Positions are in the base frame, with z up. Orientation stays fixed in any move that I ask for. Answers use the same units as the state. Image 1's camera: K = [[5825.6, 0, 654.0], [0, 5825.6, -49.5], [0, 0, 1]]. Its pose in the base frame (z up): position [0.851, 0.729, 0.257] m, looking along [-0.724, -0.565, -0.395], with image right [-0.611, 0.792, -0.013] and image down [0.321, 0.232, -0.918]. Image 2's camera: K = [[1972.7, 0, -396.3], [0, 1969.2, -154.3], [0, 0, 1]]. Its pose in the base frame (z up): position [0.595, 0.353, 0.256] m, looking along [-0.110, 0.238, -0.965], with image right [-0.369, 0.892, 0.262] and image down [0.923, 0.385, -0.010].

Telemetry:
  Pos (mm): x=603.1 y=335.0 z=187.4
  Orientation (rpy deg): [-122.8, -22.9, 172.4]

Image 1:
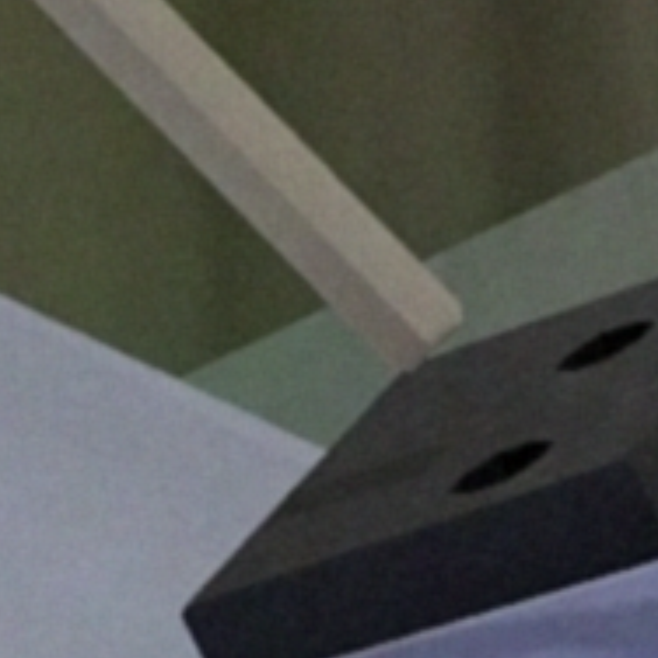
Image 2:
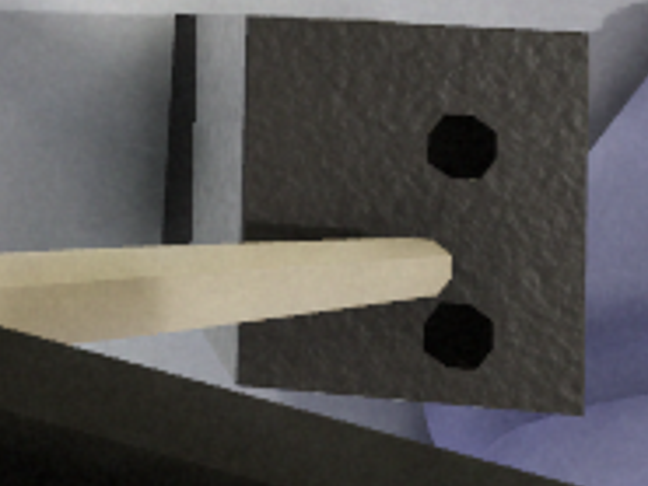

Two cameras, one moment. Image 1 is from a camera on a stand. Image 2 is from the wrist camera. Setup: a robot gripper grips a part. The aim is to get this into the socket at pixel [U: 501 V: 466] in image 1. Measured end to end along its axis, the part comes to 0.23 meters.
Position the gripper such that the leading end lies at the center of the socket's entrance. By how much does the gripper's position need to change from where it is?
x=5.4 y=10.0 z=-3.8
